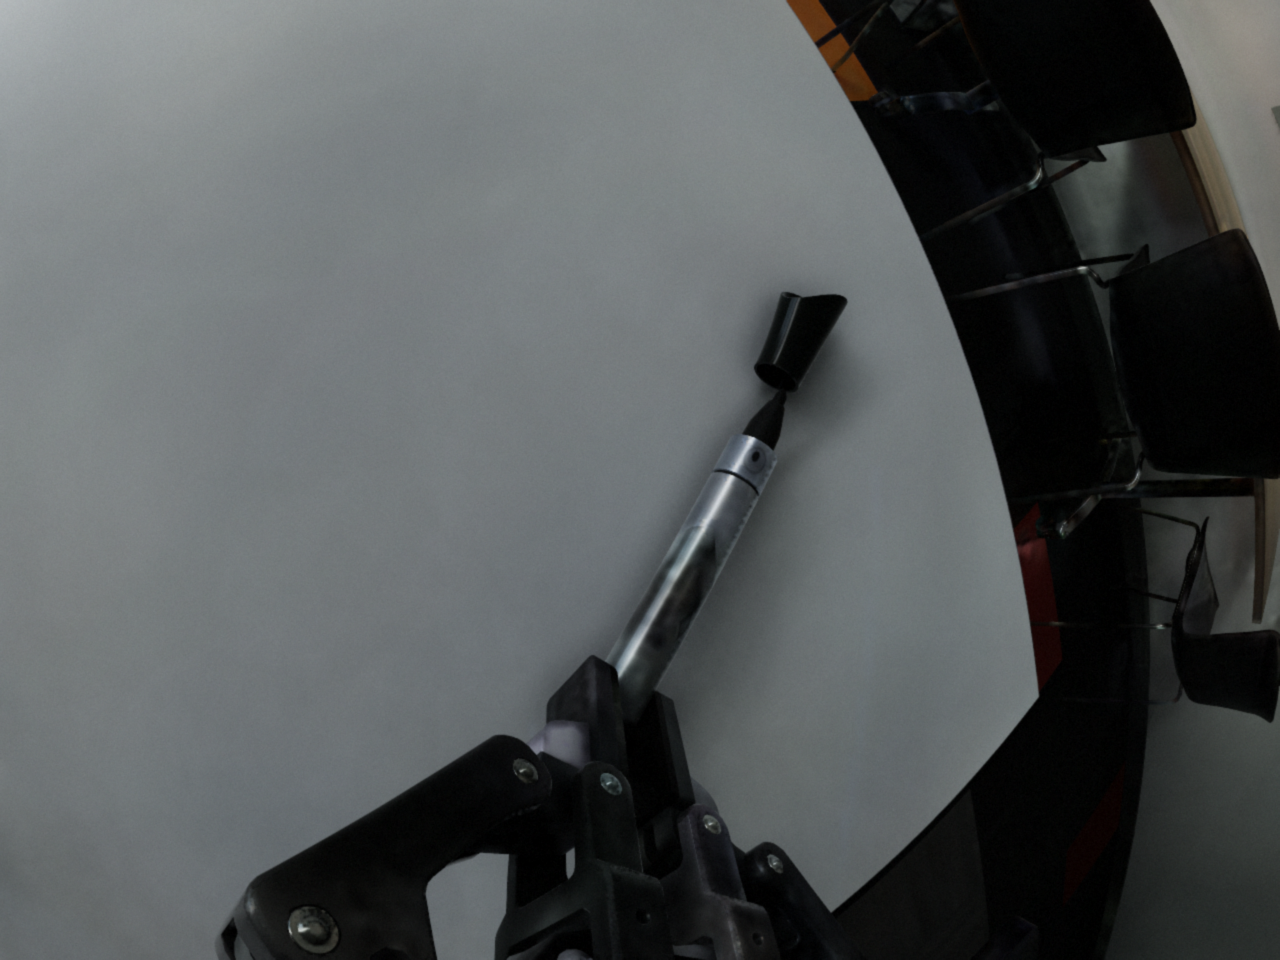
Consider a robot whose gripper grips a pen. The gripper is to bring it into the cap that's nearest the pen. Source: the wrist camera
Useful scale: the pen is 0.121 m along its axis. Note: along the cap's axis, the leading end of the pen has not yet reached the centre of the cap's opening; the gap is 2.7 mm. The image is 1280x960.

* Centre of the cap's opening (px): [776, 377]
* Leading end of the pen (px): [784, 389]
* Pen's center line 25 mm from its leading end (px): [751, 453]
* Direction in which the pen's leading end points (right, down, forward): [0.49, -0.82, 0.31]
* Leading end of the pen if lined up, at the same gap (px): [772, 383]
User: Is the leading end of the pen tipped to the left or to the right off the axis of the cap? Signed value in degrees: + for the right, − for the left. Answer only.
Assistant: -1
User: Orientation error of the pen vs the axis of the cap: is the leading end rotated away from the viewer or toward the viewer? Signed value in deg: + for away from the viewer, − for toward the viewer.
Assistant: +7
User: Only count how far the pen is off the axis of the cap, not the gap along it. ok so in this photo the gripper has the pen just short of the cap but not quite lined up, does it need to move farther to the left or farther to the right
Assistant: farther to the left
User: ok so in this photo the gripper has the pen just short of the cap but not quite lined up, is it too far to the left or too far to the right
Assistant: too far to the right
